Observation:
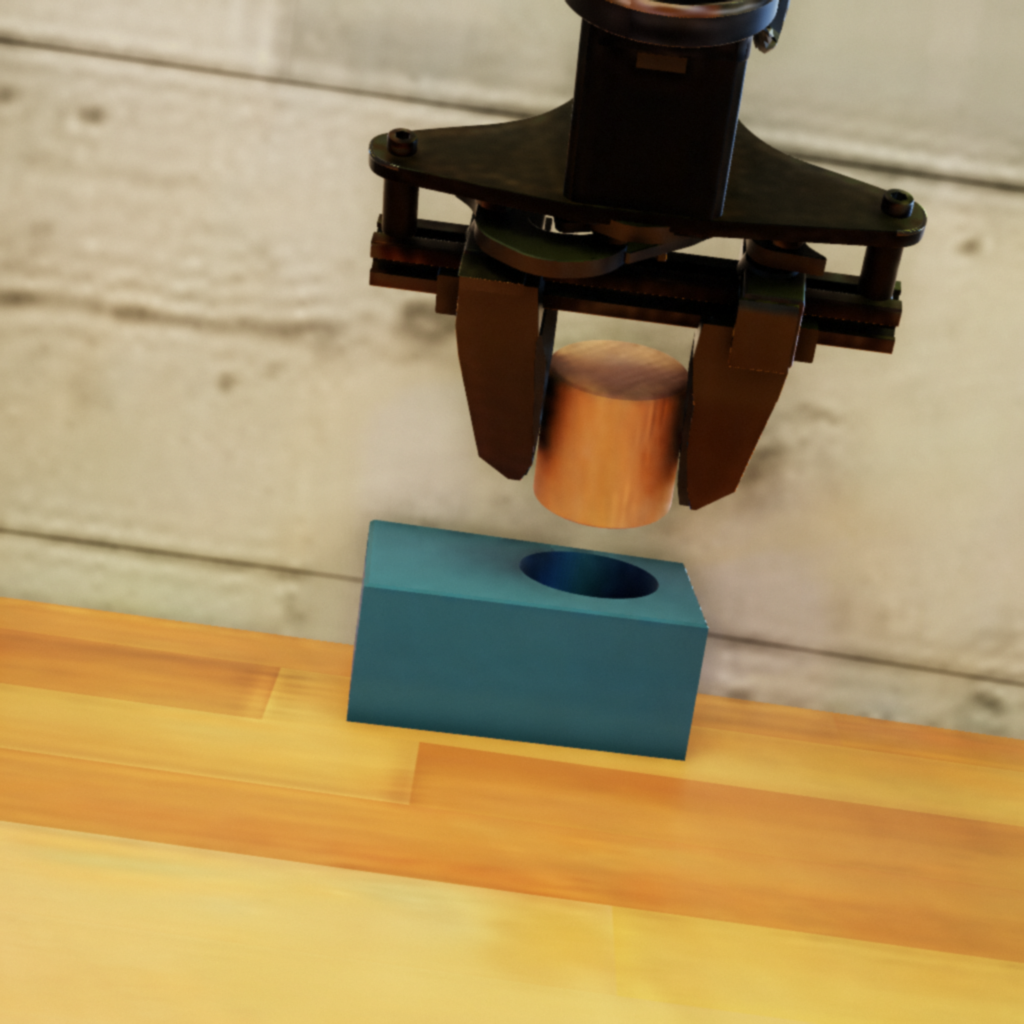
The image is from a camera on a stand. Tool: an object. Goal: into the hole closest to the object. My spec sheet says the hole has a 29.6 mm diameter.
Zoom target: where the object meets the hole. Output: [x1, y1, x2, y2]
[430, 300, 780, 650]
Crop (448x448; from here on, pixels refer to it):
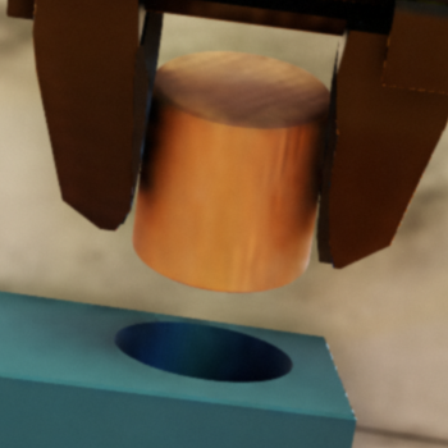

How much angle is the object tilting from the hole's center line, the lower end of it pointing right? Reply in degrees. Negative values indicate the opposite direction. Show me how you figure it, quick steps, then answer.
Lower end at (220, 251)
20 mm back along its center line: (235, 139)
If it were straight, that would be at (239, 131)
The difference has a component of 2.6 px left
At about 6.32 px/mm, that's 2.6 / 6.32 = 0.4 mm
Its back end leans asin(0.4 / 20) = 1° that way, so its lower end points right
So: +1

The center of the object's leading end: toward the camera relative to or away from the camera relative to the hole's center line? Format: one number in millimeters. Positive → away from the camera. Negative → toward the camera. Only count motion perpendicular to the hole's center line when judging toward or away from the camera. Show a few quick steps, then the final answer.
Lower end at (220, 251), hole at (203, 351)
Gap along the axis ≈ 18.0 mm
Pushed straight in, it lands at (203, 356)
Its miss has a component of 5.3 px toward the camera
Scale that way ≈ 1.83 px/mm
Offset = 5.3 / 1.83 = 2.9 mm
So: -2.9

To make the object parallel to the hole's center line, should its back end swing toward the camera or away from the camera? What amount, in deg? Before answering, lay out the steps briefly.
If it were straight, the object would be seen about 75° from end-on
It's seen about 63° from end-on
Its back end leans 75 - 63 = 12° toward the camera, so its lower end points away from the camera
So: away, 12 deg

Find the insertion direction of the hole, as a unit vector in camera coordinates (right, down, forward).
[-0.14, 0.95, 0.28]

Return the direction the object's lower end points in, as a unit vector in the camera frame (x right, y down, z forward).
[-0.10, 0.88, 0.47]
